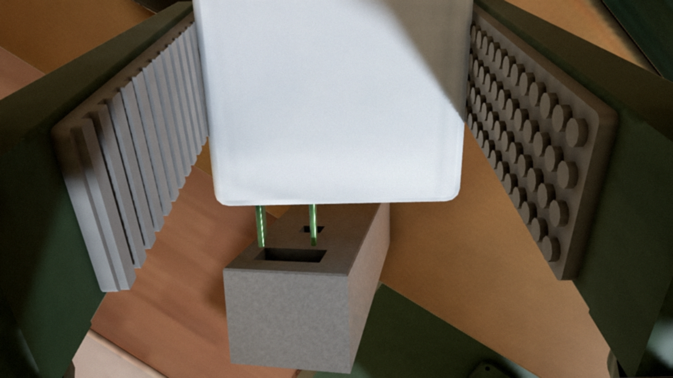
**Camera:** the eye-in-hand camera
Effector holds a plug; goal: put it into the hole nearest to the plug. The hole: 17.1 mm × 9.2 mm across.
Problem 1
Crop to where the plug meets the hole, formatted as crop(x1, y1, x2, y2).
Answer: crop(100, 0, 450, 350)
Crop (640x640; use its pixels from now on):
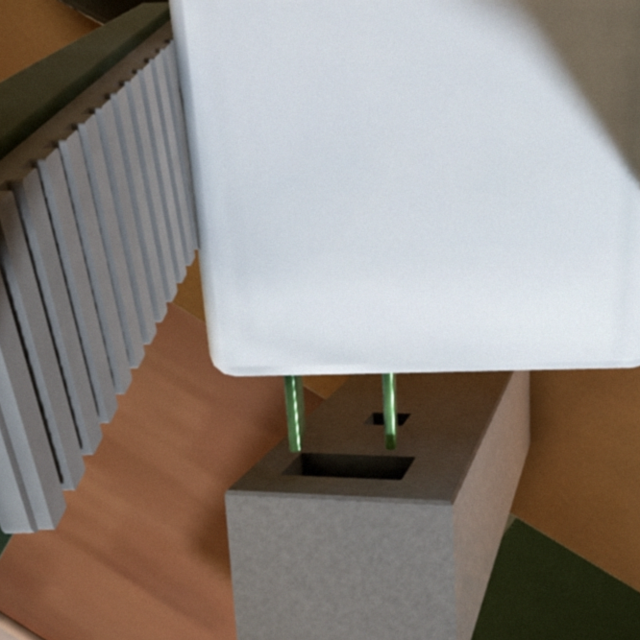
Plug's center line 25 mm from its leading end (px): (334, 264)
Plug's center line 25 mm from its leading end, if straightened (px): (335, 258)
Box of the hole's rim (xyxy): [279, 452, 416, 480]
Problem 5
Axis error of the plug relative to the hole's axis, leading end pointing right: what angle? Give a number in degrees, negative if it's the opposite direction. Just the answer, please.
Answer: 0
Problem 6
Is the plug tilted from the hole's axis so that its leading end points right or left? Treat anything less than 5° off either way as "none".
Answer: none
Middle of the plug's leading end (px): (344, 441)
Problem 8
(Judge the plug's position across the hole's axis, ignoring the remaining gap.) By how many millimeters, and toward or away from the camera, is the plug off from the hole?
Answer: 2.0 mm toward the camera.
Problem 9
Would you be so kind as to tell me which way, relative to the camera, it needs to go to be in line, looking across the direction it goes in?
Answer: Away from the camera
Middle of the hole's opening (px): (349, 465)
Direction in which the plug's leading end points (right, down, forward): [0.02, 0.93, 0.36]
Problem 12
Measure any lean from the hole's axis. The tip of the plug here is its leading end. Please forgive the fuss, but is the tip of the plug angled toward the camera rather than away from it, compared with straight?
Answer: No
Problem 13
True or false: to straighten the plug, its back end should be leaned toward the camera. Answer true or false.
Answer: false
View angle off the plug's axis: 63°
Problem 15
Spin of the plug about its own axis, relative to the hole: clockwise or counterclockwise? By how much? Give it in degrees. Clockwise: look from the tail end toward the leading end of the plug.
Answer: 12° counterclockwise
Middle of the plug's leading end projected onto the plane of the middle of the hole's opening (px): (346, 470)
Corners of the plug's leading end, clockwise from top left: (295, 431), (397, 429), (396, 450), (289, 453)
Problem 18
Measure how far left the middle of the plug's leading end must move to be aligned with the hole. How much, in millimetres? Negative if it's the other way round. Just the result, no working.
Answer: -0.4
